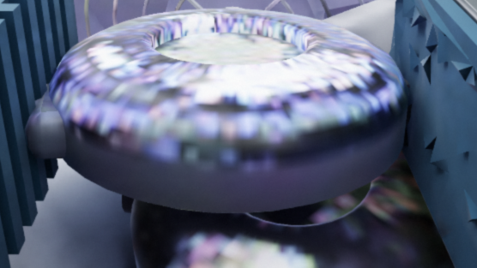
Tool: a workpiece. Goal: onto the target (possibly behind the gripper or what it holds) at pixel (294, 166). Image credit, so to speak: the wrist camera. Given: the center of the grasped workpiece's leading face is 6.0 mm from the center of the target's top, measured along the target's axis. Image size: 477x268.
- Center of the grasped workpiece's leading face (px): (228, 122)
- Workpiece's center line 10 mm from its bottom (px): (229, 51)
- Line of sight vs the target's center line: 51 degrees
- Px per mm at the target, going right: 7.5
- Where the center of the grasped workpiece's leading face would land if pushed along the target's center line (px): (231, 158)
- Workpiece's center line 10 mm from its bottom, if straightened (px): (223, 55)

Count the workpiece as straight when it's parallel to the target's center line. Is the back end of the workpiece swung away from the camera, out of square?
Yes

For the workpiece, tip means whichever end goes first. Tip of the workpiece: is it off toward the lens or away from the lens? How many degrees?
Toward the lens, 9°

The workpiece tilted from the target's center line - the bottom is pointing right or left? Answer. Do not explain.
Left

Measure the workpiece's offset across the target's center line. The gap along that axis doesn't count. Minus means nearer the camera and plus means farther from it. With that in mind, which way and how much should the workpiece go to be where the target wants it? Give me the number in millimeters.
-2 mm

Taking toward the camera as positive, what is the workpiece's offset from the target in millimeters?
-2 mm
